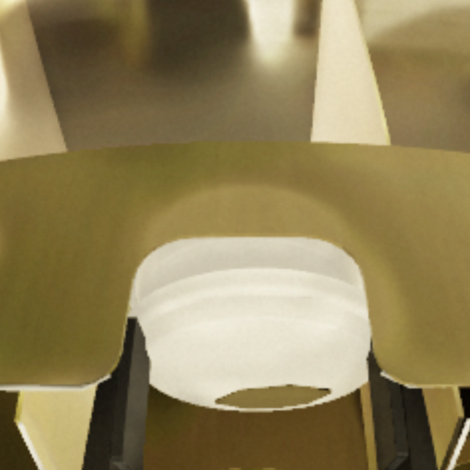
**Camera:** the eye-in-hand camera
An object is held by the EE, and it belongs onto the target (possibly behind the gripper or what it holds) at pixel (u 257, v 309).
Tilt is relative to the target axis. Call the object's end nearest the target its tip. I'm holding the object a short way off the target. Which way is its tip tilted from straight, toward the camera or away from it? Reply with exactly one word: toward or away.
toward

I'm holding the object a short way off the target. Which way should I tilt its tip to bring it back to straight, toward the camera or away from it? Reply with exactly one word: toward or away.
away

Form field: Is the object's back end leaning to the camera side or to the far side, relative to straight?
The back end leans 6.5° to the far side.

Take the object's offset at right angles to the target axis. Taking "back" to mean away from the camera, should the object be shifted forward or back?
forward
